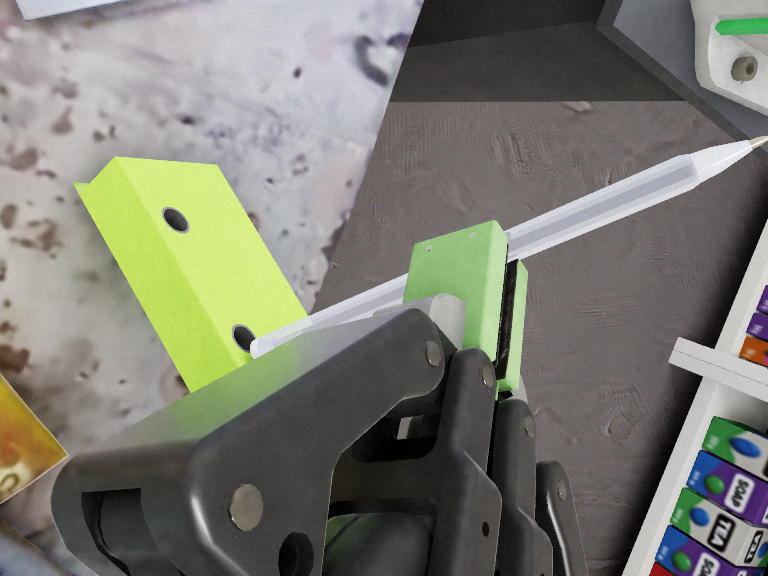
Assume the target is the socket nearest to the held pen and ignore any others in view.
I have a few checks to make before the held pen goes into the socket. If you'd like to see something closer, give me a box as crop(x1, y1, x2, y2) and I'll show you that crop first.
crop(200, 300, 350, 450)
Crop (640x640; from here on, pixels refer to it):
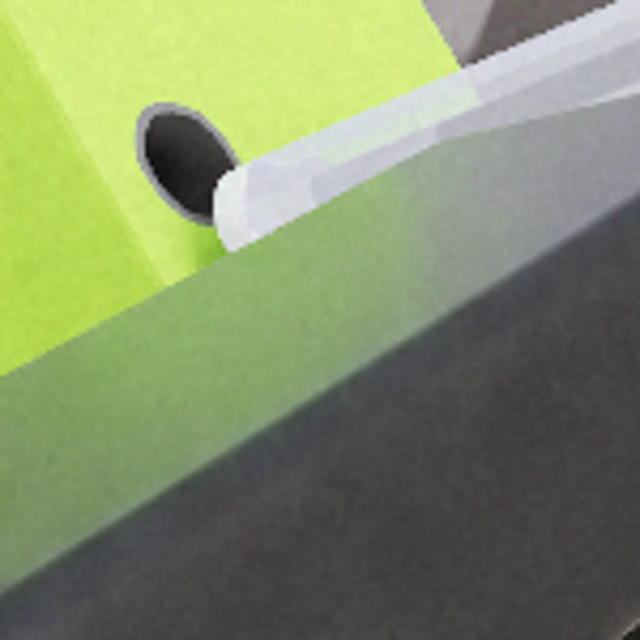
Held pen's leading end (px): [245, 225]
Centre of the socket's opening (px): [191, 164]
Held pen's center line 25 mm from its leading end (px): [532, 104]
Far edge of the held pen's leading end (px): [273, 204]
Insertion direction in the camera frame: [-0.74, 0.53, 0.41]
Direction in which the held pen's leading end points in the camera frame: [-0.84, 0.36, 0.42]
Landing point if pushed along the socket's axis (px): [214, 247]

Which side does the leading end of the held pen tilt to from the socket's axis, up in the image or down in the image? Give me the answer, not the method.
Up

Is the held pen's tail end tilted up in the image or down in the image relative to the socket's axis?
Down

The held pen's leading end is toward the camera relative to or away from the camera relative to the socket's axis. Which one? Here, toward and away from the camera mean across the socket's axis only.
Toward
